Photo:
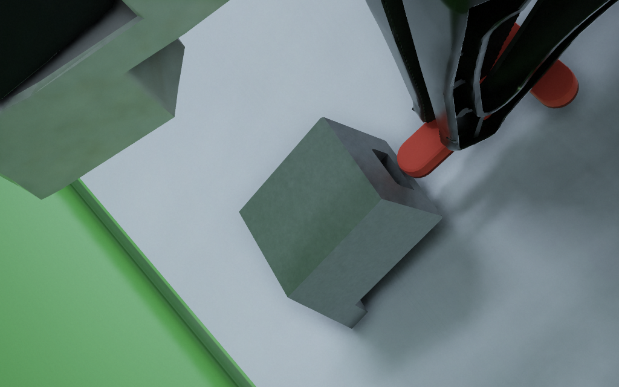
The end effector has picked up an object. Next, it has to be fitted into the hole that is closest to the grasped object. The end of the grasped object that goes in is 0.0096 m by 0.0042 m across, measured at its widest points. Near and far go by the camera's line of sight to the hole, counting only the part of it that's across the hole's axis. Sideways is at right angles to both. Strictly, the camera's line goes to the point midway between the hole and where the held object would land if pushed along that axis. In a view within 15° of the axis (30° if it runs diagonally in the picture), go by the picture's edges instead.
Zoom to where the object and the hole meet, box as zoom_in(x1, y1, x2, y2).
zoom_in(340, 120, 440, 220)
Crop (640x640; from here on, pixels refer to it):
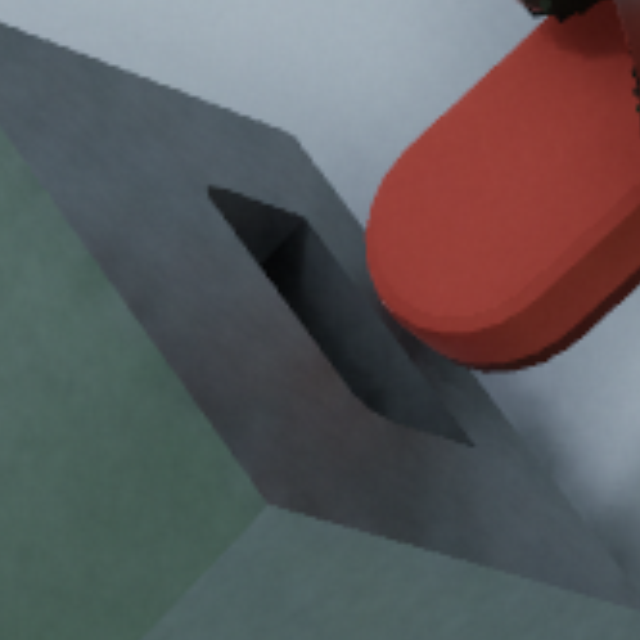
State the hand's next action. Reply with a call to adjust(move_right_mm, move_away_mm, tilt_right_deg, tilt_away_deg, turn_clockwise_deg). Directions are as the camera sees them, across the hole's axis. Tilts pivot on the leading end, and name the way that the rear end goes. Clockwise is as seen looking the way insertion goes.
adjust(-2.1, -2.6, -3, -10, -1)
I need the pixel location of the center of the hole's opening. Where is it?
[335, 312]
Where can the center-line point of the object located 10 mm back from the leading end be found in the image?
[593, 143]
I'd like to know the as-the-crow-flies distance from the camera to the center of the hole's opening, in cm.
20.2 cm
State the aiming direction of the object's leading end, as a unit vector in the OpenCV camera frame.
[-0.71, 0.68, 0.20]
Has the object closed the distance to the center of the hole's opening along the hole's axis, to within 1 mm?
Yes
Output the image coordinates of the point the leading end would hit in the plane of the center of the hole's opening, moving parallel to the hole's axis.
[388, 335]
